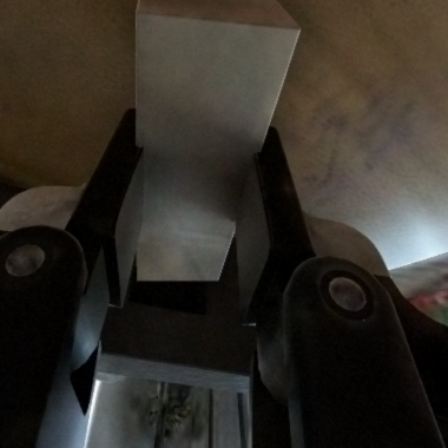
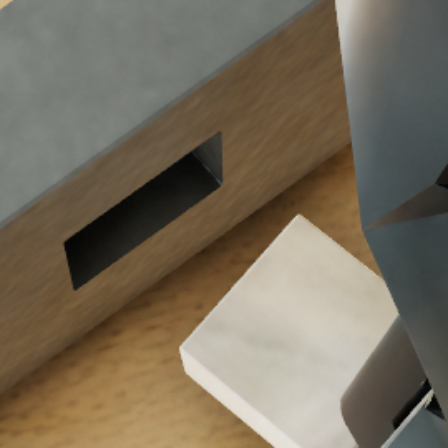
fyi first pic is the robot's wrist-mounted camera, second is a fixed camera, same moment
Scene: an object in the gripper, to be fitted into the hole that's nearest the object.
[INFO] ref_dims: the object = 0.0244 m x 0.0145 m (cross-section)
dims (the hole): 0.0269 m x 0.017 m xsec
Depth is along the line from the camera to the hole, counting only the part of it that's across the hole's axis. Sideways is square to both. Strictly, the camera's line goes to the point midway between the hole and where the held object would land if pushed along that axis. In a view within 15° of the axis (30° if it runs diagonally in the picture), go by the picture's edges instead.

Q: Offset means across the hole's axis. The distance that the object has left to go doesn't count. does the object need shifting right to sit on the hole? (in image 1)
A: yes
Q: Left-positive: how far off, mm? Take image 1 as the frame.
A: 2 mm
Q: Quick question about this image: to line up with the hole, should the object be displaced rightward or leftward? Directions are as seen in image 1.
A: It should be displaced rightward.
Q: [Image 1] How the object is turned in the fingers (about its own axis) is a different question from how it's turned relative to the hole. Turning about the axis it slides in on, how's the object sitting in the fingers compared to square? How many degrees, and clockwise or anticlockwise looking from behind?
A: 8 degrees anticlockwise
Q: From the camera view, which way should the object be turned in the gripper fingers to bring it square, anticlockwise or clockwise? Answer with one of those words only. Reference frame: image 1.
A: clockwise
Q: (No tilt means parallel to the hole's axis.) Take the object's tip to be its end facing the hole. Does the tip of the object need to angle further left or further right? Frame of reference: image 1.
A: Further left
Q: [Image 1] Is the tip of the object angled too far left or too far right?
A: Too far right
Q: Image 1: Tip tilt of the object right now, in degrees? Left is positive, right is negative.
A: -12°
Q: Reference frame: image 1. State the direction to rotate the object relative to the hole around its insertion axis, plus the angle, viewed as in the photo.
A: clockwise, 7°
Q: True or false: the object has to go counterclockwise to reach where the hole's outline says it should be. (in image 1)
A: False.
